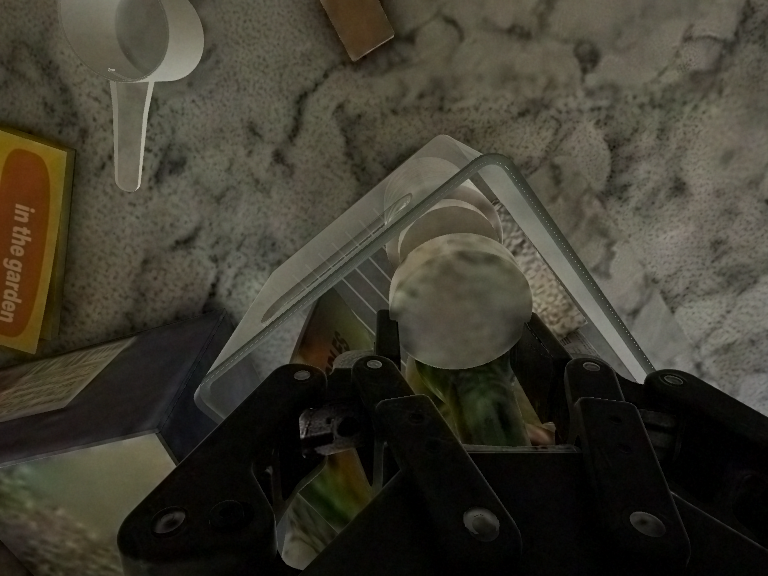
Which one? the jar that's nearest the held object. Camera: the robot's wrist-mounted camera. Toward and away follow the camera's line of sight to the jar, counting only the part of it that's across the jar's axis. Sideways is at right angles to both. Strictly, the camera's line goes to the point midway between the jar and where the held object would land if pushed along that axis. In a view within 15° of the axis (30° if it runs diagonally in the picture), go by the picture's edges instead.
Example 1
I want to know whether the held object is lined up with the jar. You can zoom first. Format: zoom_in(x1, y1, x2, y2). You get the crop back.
zoom_in(340, 130, 610, 400)
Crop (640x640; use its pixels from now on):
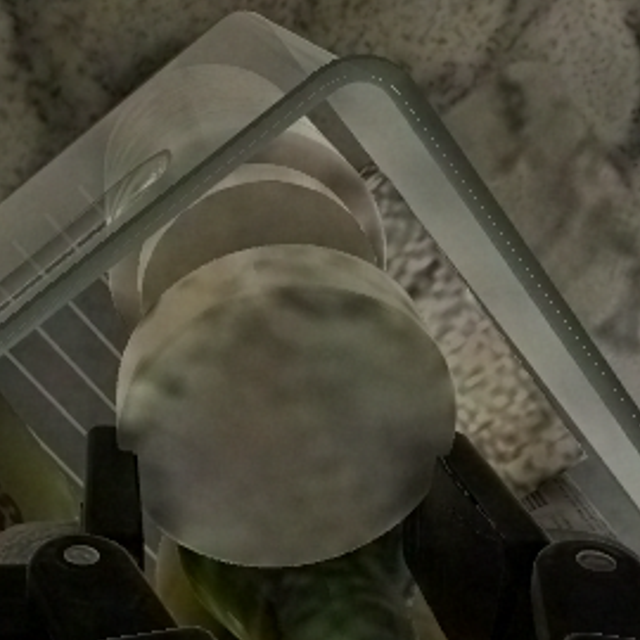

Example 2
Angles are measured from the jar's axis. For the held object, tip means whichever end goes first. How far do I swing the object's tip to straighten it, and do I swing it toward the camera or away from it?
6°, away from the camera
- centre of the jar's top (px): (260, 298)
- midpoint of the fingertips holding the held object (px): (265, 478)
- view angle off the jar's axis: 21°
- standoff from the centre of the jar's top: 29 mm
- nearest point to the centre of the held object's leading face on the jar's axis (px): (288, 365)
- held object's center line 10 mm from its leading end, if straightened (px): (285, 417)
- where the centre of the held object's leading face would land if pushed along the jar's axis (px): (249, 318)
